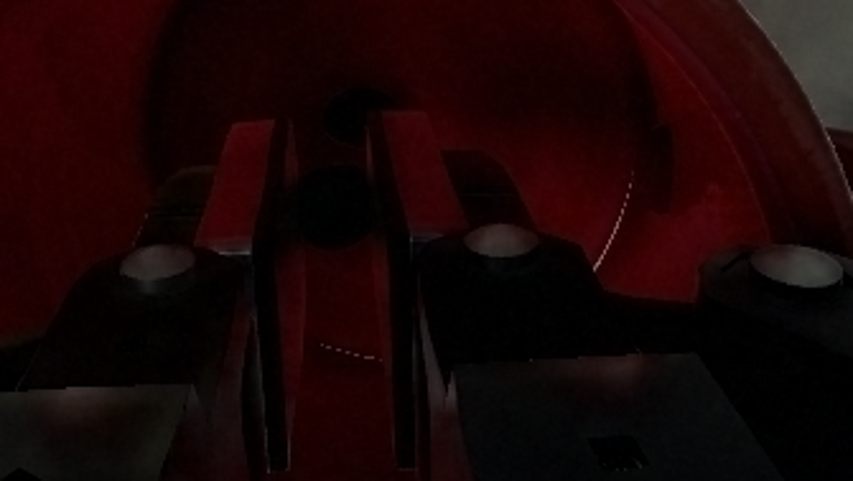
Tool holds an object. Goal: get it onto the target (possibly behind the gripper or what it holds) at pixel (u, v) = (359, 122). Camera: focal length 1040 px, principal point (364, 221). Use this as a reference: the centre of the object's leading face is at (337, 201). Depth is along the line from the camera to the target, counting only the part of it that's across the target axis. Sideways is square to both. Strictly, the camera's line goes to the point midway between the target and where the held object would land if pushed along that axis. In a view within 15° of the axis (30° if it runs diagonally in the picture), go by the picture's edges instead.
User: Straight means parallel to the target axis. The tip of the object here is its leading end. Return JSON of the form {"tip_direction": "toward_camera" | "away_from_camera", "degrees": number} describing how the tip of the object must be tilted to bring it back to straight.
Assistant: {"tip_direction": "toward_camera", "degrees": 11}
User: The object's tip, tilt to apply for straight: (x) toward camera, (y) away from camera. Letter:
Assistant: x
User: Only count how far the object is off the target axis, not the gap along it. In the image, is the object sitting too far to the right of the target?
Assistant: Yes
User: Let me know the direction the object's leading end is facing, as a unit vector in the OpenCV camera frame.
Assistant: [0.05, -0.18, 0.98]
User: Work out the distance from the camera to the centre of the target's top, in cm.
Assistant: 15.1 cm
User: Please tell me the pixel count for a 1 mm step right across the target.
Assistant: 6.9
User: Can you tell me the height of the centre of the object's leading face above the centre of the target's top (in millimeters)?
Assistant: 34 mm
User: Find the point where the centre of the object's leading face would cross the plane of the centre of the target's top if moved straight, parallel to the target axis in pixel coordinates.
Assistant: (375, 124)
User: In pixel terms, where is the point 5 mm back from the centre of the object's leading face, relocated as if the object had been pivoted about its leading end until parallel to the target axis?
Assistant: (330, 216)
